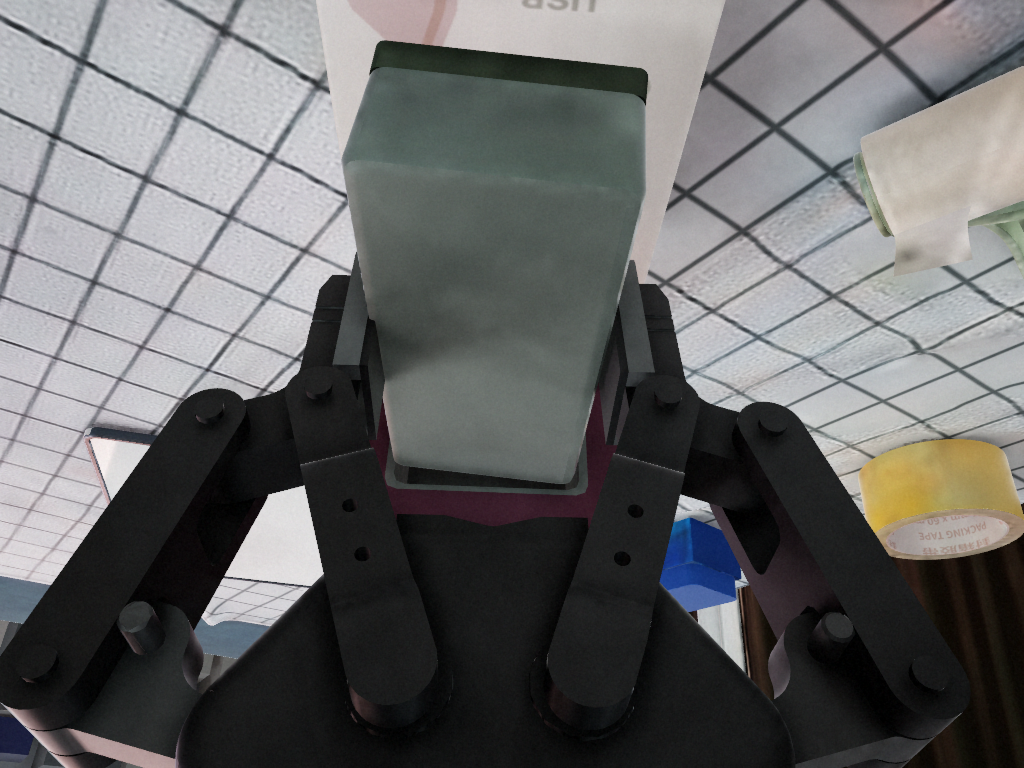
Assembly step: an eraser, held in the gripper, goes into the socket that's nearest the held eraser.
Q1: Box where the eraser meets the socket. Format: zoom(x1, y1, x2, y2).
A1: zoom(210, 90, 790, 670)
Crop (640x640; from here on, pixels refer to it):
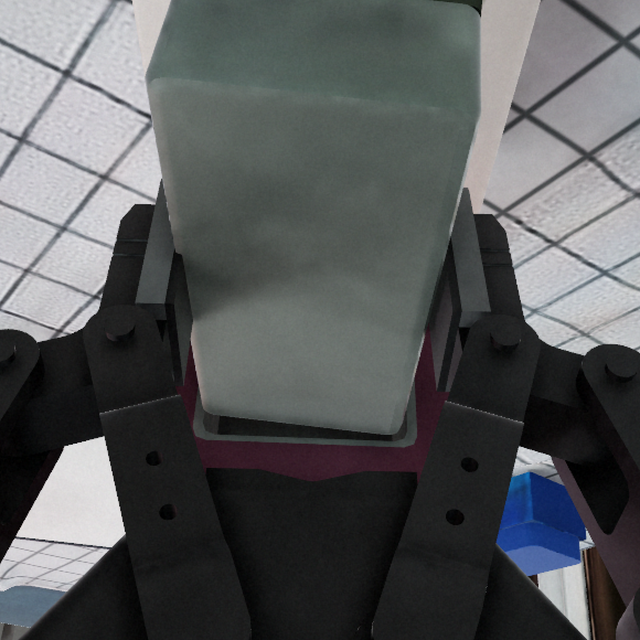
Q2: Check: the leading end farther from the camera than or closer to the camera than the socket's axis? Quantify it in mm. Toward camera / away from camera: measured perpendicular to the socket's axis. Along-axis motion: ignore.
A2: Farther, 1.7 mm
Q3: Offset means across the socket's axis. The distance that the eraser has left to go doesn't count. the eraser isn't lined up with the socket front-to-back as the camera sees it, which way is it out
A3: back, away from the camera
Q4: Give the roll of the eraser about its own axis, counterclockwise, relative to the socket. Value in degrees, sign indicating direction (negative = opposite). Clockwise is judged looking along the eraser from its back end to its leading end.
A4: -5
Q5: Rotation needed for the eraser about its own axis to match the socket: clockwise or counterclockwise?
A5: Counterclockwise
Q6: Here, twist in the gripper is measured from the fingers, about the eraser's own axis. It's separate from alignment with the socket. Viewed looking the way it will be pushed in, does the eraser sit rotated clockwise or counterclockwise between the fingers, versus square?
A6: clockwise
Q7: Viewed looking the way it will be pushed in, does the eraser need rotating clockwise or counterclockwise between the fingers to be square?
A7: counterclockwise
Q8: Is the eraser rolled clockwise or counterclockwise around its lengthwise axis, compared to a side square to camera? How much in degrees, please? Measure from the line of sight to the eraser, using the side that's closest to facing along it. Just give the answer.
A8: Clockwise, 5 degrees
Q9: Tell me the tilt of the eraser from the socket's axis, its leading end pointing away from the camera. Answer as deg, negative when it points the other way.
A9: 0
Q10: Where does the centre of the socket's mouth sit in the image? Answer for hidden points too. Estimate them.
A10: [307, 380]
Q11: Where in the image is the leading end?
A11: [307, 373]
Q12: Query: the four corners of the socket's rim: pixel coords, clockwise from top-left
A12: [213, 323], [405, 331], [407, 441], [202, 433]
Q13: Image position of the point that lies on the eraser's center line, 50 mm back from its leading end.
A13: [312, 258]
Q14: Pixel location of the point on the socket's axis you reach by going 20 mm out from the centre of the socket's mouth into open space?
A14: [309, 340]
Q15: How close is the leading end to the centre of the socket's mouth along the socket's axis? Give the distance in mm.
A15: 0.5 mm
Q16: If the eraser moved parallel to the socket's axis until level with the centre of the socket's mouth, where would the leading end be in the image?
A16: [307, 374]
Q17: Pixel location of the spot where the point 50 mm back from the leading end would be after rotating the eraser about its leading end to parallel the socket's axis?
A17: [312, 259]
